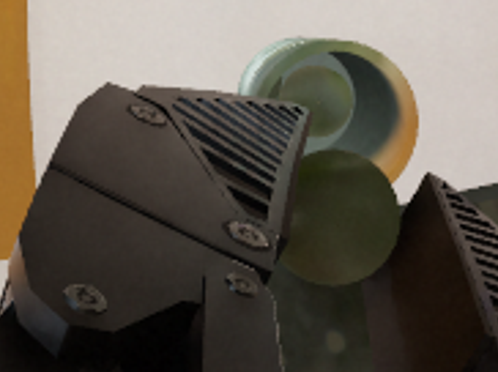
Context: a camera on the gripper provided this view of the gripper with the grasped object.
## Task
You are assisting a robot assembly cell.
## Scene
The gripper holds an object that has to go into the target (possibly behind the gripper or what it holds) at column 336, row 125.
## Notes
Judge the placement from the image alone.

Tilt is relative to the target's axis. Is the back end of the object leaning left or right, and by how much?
Left, 12°
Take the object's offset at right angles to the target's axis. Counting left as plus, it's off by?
4.2 mm
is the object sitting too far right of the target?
no
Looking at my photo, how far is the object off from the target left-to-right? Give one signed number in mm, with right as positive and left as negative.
-4.2 mm
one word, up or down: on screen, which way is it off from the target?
down
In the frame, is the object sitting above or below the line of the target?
Below
